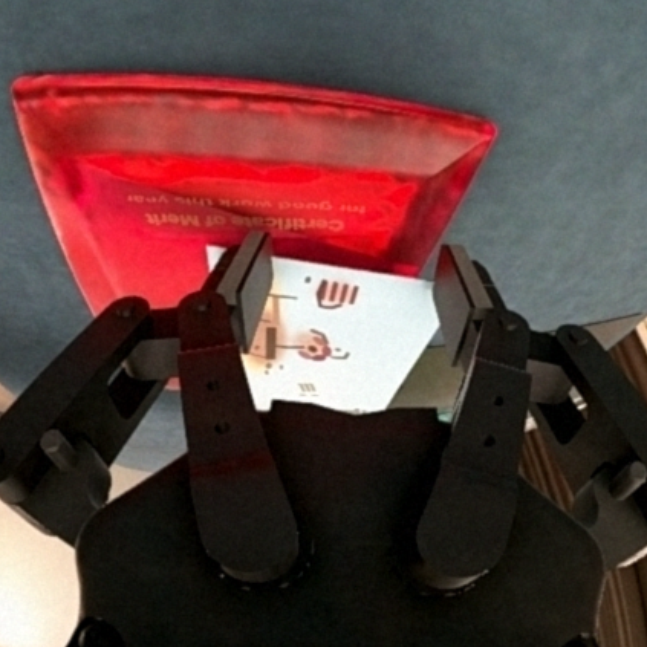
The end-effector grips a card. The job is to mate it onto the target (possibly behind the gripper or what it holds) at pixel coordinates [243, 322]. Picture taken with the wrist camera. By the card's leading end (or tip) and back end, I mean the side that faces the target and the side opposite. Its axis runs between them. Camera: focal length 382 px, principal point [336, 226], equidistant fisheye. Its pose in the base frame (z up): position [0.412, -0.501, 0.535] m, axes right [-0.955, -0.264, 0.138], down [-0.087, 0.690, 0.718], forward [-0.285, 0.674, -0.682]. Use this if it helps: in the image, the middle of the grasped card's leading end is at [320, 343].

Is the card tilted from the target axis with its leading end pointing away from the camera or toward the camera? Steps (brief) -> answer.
Leading end at [320, 343]
10 mm back along its center line: [318, 362]
If it were straight, that would be at [322, 363]
The difference has a component of 0.6 px toward the camera
At about 0.91 px/mm, that's 0.6 / 0.91 = 0.7 mm
Its back end leans asin(0.7 / 10) = 4° that way, so its leading end points away from the camera
Answer: Away
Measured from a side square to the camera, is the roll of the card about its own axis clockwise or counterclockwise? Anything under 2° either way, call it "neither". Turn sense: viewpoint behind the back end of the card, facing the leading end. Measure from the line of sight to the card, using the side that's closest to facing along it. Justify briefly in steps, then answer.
Across its leading end, its midline runs from [219, 327] to [419, 354]
Square to the camera, that would run from [220, 329] to [420, 351]
So it's rolled about 3° clockwise
Answer: Clockwise
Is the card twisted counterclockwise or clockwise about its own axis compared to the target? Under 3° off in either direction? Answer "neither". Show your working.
Across its leading end, its midline runs from [219, 327] to [419, 354]
Matched to the target, that would run from [219, 323] to [416, 357]
So it's rolled about 4° counterclockwise
Answer: Counterclockwise
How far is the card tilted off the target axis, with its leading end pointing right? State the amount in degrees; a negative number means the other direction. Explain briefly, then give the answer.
Leading end at [320, 343]
10 mm back along its center line: [318, 362]
If it were straight, that would be at [322, 363]
The difference has a component of 4.8 px left
At about 2.29 px/mm, that's 4.8 / 2.29 = 2.1 mm
Its back end leans asin(2.1 / 10) = 12° that way, so its leading end points right
Answer: 12
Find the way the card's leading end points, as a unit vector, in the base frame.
[-0.22, 0.03, -0.98]
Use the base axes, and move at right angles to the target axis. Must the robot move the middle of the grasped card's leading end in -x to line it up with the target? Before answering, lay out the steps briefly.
Move right ≈ -34.5 mm, along [-0.98, -0.18, 0.00]
Move away from the camera ≈ 2.5 mm, along [-0.18, 0.98, 0.00]
x: -34.5 × -0.98 + 2.5 × -0.18 = 33.4 mm
Answer: No
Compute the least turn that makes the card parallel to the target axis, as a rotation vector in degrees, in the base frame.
[-2, -13, 0]
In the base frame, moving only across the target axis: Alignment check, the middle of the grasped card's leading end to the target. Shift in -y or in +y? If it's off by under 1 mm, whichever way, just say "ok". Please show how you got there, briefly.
Move right ≈ -34.5 mm, along [-0.98, -0.18, 0.00]
Move away from the camera ≈ 2.5 mm, along [-0.18, 0.98, 0.00]
y: -34.5 × -0.18 + 2.5 × 0.98 = 8.7 mm
Answer: +y
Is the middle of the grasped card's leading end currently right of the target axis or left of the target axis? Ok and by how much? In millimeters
Right, 34.5 mm
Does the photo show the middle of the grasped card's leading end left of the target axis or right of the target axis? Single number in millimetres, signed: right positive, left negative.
34.5
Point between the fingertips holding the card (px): [355, 265]
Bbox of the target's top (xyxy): [54, 142, 450, 388]
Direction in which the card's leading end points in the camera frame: [0.07, -0.66, 0.75]
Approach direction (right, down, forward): [-0.14, -0.72, 0.68]
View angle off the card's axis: 59°
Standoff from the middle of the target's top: 14.6 mm
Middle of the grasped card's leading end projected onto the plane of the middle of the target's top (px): [316, 315]
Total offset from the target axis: 34.6 mm
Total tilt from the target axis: 13°
